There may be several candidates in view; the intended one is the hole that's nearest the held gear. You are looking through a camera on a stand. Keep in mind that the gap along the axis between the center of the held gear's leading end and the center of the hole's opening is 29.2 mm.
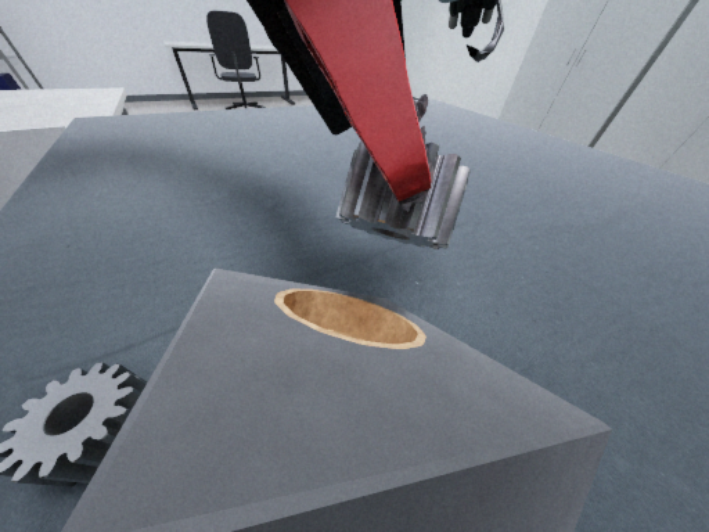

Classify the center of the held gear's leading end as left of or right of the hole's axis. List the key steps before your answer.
Leading end at [390, 233], hole at [351, 312]
Gap along the axis ≈ 29.2 mm
Pushed straight in, it lands at [369, 307]
Its miss has a component of 16.2 px right
Scale that way ≈ 2.81 px/mm
Offset = 16.2 / 2.81 = 5.8 mm
So: right

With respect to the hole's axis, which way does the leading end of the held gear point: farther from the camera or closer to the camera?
closer

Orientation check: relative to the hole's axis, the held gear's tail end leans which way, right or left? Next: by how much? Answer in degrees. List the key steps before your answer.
Leading end at [390, 233]
10 mm back along its center line: [397, 208]
If it were straight, that would be at [397, 207]
The difference has a component of 0.3 px right
At about 2.7 px/mm, that's 0.3 / 2.7 = 0.1 mm
Its tail end leans asin(0.1 / 10) = 1° that way, so its leading end points left
So: right, 1 deg

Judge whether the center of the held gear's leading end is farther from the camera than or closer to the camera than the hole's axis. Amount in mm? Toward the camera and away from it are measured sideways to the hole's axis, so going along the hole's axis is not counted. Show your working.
Leading end at [390, 233], hole at [351, 312]
Gap along the axis ≈ 29.2 mm
Pushed straight in, it lands at [369, 307]
Its miss has a component of 9.1 px farther from the camera
Scale that way ≈ 0.68 px/mm
Offset = 9.1 / 0.68 = 13.4 mm
So: farther, 13.4 mm

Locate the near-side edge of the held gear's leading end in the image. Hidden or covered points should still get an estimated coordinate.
[394, 225]

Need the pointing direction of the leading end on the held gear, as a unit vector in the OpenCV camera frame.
[-0.28, 0.96, 0.04]
